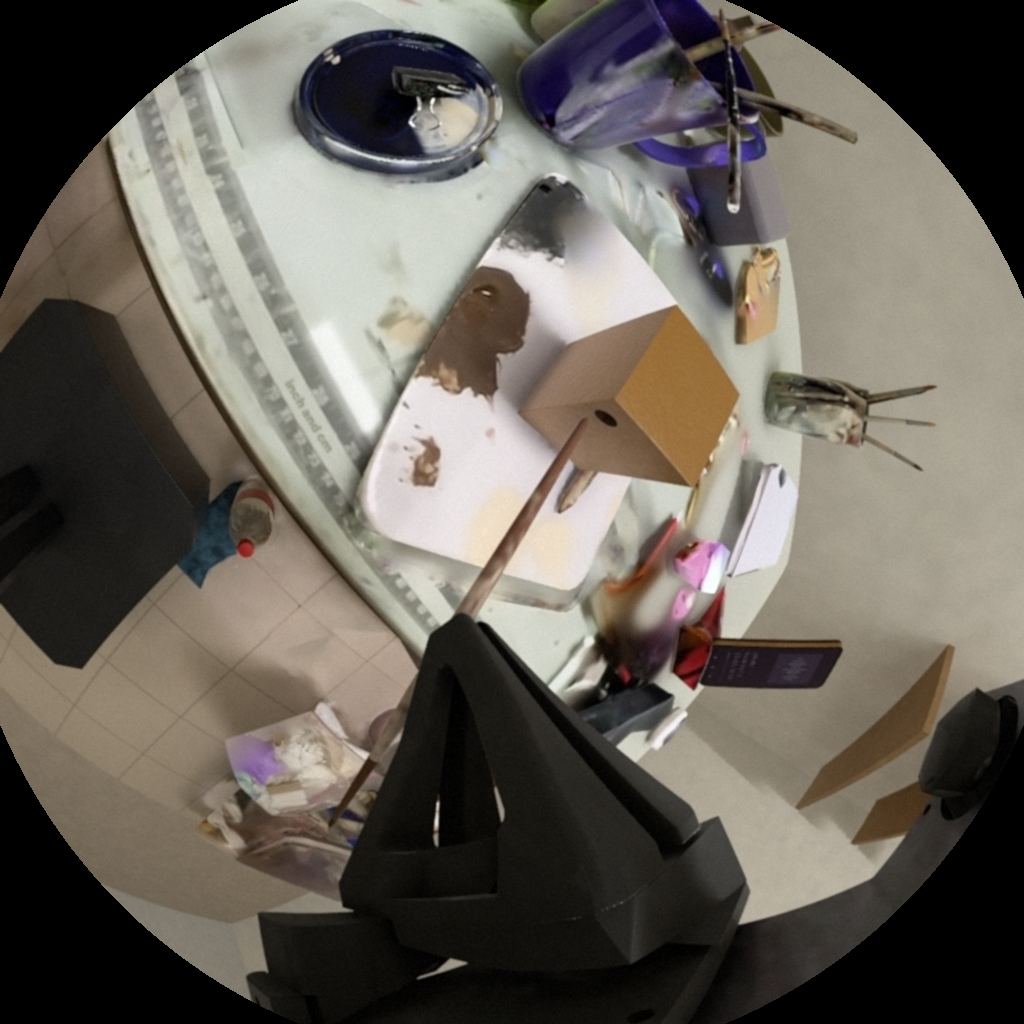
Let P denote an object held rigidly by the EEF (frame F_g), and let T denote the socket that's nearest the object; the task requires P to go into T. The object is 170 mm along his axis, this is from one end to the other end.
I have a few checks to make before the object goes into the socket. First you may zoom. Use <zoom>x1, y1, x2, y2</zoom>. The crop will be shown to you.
<zoom>540, 360, 660, 480</zoom>
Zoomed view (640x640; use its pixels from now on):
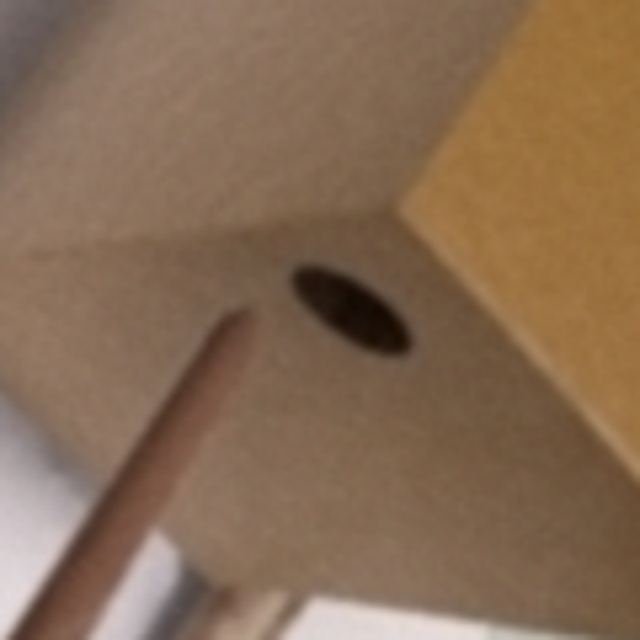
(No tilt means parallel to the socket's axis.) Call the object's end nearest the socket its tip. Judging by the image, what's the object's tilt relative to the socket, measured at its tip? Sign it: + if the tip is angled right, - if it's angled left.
-3°
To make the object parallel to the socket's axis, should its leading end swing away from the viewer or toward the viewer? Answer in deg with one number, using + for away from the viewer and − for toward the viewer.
-3
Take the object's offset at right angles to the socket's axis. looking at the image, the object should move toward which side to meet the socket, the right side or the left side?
the right side
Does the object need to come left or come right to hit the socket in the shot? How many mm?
Right, 5.0 mm
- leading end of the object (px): (247, 312)
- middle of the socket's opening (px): (351, 311)
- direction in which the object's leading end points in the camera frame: [0.53, -0.84, 0.13]
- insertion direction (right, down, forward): [0.57, -0.82, 0.07]
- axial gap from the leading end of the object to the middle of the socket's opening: 3.7 mm
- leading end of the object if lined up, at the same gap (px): (319, 359)
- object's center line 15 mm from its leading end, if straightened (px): (111, 514)
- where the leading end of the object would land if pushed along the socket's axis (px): (279, 265)
